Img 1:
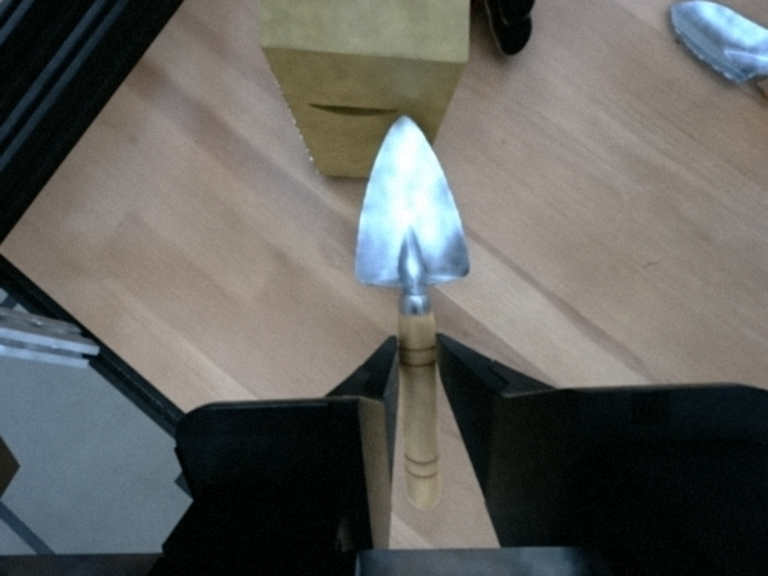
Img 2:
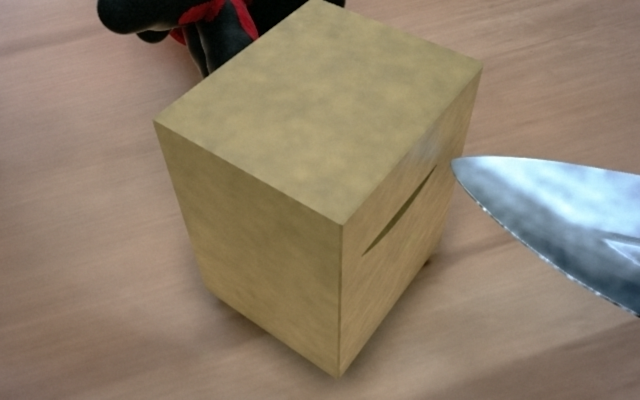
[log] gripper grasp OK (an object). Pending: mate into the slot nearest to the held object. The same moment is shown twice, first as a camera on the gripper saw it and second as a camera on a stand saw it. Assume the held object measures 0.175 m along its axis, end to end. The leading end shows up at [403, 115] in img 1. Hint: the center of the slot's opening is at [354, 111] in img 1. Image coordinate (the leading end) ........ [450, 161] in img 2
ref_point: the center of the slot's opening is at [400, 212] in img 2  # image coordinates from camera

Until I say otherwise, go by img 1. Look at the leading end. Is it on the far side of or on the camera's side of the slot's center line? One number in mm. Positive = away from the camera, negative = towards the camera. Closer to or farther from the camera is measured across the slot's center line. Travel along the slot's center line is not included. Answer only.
-3.5
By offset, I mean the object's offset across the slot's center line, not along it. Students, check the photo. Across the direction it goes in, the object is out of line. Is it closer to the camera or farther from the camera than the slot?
Closer
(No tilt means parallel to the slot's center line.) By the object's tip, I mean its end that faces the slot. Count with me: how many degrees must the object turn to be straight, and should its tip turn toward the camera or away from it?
5 degrees, away from the camera.
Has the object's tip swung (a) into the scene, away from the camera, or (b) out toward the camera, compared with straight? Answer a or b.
b
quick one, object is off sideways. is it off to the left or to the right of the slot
to the right
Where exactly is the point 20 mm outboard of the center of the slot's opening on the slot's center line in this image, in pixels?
[352, 156]
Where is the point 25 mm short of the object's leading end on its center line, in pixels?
[406, 175]
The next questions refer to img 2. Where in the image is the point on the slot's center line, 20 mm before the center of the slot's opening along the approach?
[466, 247]
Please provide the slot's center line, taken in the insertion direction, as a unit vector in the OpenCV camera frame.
[-0.81, -0.44, 0.39]
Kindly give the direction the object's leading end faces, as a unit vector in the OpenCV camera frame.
[-0.86, -0.44, 0.27]
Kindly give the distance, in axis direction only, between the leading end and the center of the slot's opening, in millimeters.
3.2
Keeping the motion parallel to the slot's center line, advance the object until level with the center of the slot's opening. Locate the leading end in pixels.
[440, 157]
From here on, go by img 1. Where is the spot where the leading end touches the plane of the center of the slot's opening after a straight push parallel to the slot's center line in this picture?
[403, 108]
